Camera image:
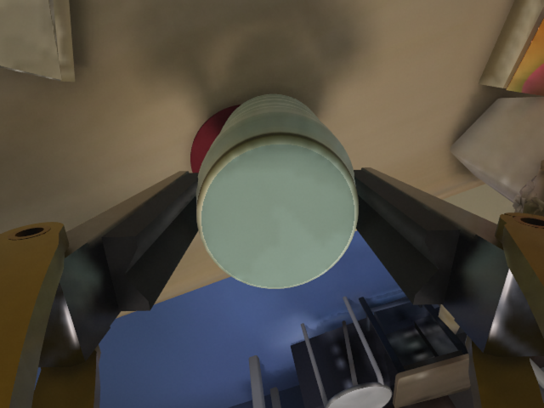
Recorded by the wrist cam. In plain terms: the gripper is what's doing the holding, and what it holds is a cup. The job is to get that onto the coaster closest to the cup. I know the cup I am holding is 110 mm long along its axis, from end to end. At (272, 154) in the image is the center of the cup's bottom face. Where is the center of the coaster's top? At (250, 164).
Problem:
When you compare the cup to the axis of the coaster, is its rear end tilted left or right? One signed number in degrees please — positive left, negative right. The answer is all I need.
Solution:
+5
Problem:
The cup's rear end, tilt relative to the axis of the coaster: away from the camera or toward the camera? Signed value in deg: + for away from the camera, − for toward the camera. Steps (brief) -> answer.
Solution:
If it were straight, the cup would be seen about 23° from end-on
It's seen about 13° from end-on
Its rear end leans 23 - 13 = 10° toward the camera, so its leading end points away from the camera
=> -10
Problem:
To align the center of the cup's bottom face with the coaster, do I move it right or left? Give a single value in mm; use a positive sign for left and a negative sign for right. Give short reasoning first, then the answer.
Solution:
Leading end at (272, 154), coaster at (250, 164)
Gap along the axis ≈ 14.2 mm
Pushed straight on, it lands at (269, 148)
Its miss has a component of 23.0 px right
Scale that way ≈ 1.25 px/mm
Offset = 23.0 / 1.25 = 18.4 mm
=> +18.4
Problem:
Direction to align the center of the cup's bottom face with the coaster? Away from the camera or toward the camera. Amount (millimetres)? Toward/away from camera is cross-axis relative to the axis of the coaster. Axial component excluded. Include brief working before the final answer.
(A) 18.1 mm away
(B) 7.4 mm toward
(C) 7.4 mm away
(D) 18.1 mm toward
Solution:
Leading end at (272, 154), coaster at (250, 164)
Gap along the axis ≈ 14.2 mm
Pushed straight on, it lands at (269, 148)
Its miss has a component of 8.7 px toward the camera
Scale that way ≈ 1.18 px/mm
Offset = 8.7 / 1.18 = 7.4 mm
=> C
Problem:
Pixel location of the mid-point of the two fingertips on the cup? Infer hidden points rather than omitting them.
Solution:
(275, 188)
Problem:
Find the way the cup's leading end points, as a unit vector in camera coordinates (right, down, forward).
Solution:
[-0.03, -0.39, 0.92]
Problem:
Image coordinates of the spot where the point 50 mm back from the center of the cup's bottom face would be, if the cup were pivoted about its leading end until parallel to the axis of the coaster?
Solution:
(286, 184)
